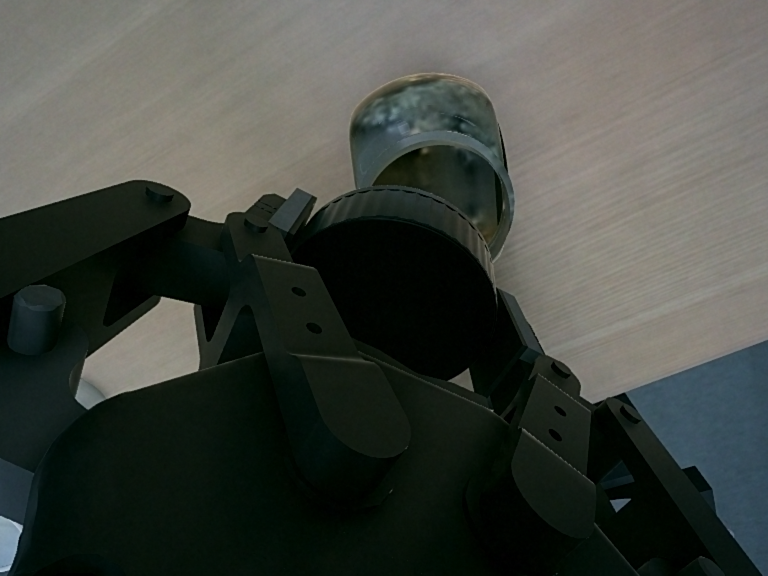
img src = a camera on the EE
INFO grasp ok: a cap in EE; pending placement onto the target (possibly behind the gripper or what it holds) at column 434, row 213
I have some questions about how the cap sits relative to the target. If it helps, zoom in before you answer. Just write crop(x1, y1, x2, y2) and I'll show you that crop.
crop(240, 80, 620, 460)
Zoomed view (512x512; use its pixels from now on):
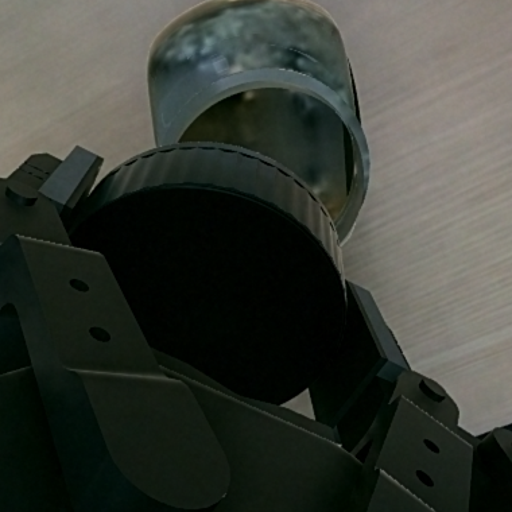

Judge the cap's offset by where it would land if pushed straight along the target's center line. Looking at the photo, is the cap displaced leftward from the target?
Yes

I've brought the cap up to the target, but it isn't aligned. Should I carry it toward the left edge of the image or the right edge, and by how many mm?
The right edge, 18.5 mm

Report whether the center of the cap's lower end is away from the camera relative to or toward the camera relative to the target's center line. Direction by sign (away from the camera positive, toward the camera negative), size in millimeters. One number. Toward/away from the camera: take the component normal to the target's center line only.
5.3

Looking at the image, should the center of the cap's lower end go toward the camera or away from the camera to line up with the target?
toward

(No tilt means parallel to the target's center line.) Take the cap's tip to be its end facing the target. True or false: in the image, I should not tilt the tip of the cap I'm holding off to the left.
False

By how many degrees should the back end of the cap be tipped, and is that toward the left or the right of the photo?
7°, toward the right.
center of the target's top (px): (262, 180)
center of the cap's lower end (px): (204, 268)
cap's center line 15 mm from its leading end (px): (197, 305)
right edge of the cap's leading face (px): (340, 256)
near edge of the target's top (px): (249, 69)
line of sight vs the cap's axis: 34 degrees
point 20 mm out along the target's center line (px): (269, 204)
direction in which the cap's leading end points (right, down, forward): [0.10, -0.57, 0.82]
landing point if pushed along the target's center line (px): (202, 206)
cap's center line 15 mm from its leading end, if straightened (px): (204, 299)
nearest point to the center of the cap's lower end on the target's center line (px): (278, 236)
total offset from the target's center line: 19.2 mm
